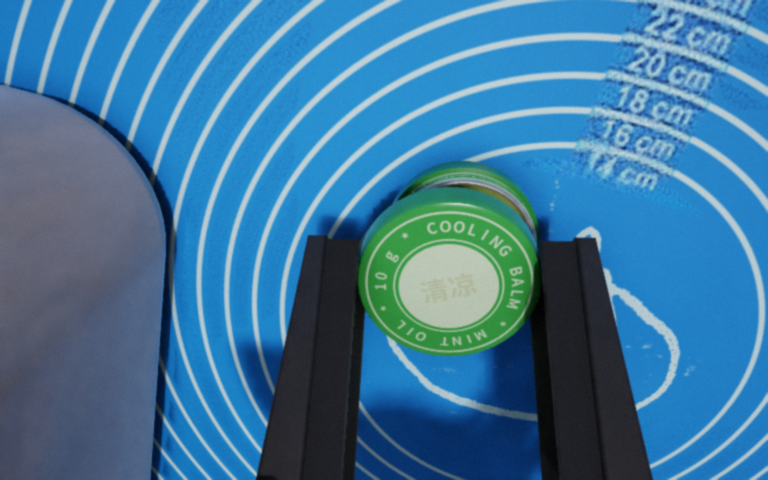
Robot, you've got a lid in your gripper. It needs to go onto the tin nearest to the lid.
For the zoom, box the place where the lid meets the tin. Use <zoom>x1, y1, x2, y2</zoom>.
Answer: <zoom>290, 90, 570, 370</zoom>
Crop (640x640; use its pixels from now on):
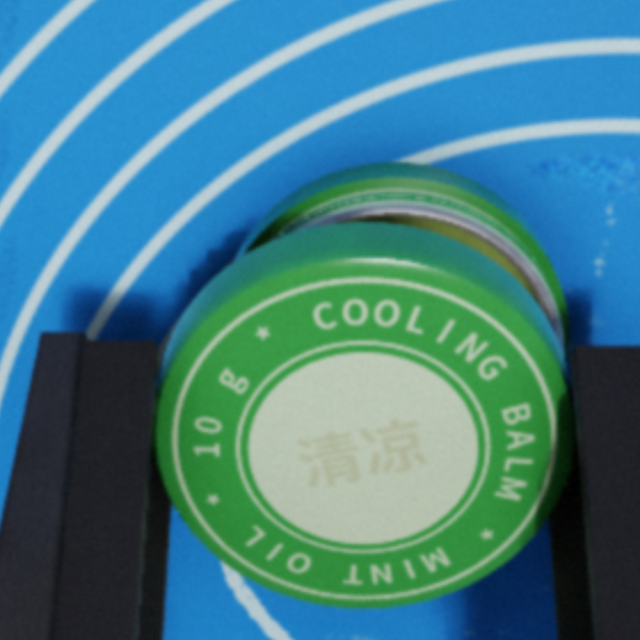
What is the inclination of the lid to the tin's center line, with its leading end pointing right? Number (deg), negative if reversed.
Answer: -1
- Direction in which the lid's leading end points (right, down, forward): [0.08, -0.47, 0.88]
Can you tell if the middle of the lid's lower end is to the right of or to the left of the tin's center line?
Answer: Left
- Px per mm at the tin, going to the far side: 7.4
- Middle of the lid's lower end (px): [360, 409]
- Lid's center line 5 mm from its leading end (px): [361, 432]
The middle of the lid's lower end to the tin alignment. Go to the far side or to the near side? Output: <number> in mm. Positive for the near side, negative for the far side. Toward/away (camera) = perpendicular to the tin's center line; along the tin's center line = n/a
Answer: +0.1
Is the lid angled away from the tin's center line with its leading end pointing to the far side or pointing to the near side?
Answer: Near side
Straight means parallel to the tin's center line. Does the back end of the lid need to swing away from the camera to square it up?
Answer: No
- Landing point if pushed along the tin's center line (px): [359, 368]
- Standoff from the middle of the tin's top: 10.9 mm
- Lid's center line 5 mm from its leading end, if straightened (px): [360, 429]
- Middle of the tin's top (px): [391, 366]
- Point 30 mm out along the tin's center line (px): [399, 494]
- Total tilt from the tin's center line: 4°
